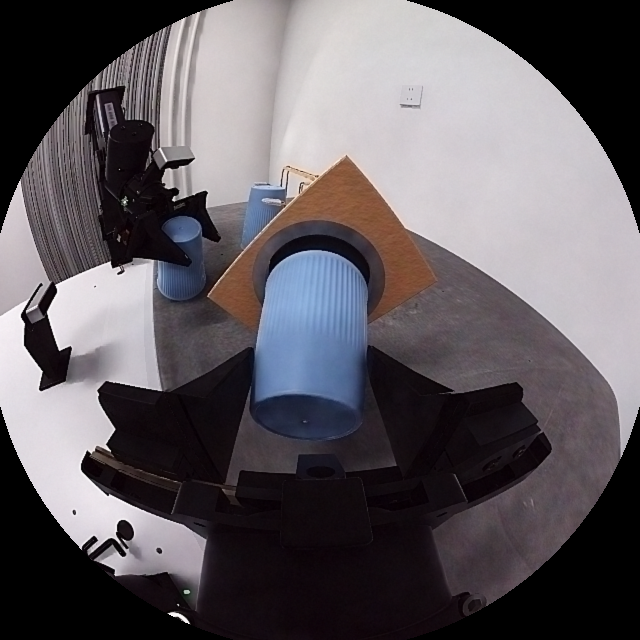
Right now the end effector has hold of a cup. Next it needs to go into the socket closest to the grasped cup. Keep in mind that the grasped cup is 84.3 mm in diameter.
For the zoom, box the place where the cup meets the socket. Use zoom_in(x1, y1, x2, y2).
zoom_in(160, 180, 450, 470)
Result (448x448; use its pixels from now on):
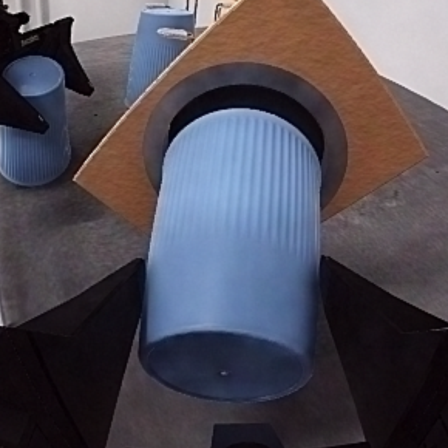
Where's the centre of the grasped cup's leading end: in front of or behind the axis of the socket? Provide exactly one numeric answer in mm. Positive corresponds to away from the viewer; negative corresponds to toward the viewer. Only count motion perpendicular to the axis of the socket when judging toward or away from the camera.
9.4
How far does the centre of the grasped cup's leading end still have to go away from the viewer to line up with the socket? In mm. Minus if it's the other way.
-9.4
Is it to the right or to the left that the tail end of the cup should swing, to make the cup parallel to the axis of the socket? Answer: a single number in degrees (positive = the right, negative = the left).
0
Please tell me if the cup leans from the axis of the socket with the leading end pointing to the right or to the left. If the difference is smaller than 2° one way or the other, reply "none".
none
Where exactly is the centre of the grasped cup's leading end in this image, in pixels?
(241, 181)
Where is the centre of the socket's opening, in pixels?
(244, 163)
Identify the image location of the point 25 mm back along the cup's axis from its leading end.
(238, 211)
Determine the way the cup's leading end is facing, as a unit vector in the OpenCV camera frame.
[0.04, -0.64, 0.76]
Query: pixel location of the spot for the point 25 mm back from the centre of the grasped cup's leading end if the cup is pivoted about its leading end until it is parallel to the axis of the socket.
(238, 211)
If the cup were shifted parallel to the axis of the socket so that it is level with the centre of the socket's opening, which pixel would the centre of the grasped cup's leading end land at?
(241, 178)
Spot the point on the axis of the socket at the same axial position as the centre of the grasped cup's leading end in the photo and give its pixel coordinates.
(244, 166)
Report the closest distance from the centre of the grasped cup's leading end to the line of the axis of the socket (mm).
9.4
